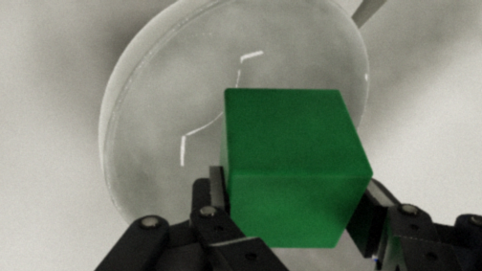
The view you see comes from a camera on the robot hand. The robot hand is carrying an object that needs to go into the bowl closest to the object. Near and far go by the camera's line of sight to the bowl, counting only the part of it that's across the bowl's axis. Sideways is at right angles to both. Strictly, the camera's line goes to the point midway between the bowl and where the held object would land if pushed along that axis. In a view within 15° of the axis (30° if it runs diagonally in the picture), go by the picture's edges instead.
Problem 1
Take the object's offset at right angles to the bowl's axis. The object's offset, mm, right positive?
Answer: 13.0 mm
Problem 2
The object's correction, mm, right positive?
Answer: -13.0 mm
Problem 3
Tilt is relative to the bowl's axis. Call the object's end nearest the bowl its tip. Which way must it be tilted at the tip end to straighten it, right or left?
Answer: left
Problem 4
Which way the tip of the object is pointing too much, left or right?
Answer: It points too much to the right.
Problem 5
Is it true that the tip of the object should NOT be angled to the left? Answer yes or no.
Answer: no
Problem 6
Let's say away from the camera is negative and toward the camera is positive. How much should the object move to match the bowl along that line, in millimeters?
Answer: -9.7 mm
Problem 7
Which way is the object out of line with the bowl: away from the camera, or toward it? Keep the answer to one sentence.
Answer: It is out of line toward the camera.
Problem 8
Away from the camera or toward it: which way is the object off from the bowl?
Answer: toward
